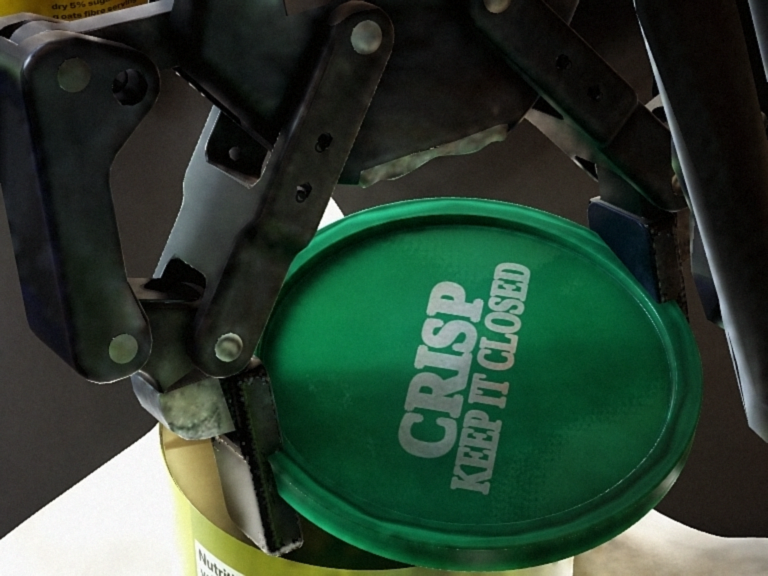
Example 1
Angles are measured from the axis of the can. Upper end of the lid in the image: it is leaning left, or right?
right
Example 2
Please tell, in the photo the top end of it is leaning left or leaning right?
right
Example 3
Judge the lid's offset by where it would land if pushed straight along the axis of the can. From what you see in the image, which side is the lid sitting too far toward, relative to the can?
The right
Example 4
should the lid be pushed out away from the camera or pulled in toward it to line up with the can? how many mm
pushed out away from the camera, 12 mm
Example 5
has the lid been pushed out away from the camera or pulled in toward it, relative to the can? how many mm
pulled in toward the camera, 12 mm
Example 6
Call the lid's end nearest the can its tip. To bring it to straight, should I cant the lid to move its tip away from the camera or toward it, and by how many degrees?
Tip toward the camera, 7°
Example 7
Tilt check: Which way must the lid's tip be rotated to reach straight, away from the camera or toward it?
The tip must be rotated 7° toward the camera.
